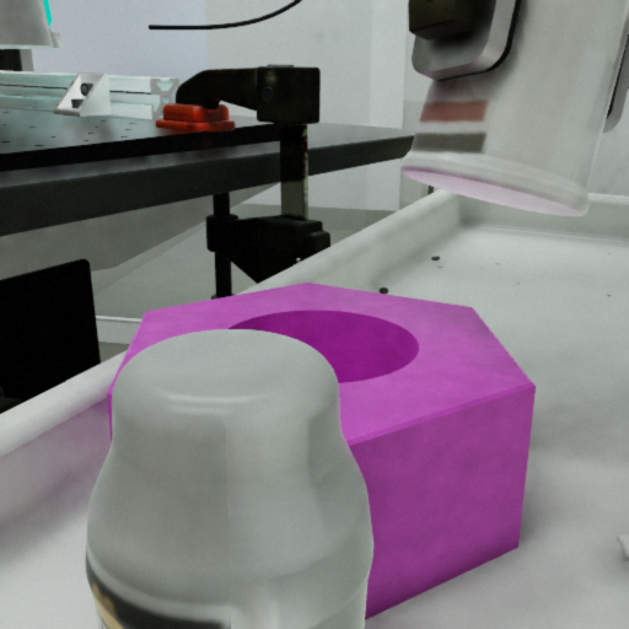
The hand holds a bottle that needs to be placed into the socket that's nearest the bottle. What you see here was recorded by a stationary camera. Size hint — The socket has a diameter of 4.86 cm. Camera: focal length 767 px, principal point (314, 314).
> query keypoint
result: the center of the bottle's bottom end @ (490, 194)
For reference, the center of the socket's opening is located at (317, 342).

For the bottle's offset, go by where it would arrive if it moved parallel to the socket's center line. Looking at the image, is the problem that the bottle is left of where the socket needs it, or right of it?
It's right of it.
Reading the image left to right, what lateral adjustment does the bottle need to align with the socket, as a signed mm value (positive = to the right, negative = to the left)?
-39.2 mm
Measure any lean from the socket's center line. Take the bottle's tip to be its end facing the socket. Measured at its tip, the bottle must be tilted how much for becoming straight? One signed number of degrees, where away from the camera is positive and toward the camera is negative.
+14°
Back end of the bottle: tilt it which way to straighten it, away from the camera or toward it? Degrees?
Toward the camera, 14°
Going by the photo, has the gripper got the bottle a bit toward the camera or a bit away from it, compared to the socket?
A bit away from the camera, 11.1 mm.
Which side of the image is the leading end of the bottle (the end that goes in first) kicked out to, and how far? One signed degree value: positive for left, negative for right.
12°
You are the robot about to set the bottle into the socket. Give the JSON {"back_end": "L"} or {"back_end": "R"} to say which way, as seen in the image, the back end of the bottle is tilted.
{"back_end": "R"}
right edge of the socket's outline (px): (419, 347)
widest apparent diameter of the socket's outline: 204 px
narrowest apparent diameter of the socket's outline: 73 px
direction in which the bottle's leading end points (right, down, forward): [-0.25, 0.96, 0.11]
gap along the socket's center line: 34.8 mm
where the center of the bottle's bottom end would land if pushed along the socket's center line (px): (478, 334)
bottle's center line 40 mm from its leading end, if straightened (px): (505, 10)
